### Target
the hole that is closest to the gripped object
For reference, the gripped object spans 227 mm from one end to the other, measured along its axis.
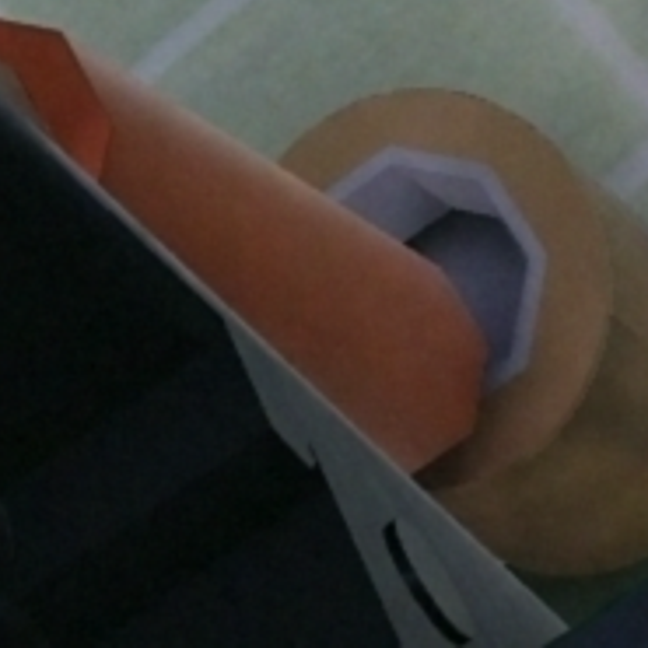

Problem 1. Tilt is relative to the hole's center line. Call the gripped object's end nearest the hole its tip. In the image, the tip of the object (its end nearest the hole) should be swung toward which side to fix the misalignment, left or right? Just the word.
right
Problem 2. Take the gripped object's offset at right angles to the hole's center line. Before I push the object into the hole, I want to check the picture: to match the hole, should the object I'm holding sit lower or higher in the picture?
higher
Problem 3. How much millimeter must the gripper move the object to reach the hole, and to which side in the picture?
1.9 mm to the right
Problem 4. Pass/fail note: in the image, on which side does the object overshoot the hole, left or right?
Left
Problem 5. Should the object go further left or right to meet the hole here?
right
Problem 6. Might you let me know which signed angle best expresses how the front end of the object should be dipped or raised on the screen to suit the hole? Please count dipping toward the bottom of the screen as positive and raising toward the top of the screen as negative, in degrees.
+4°
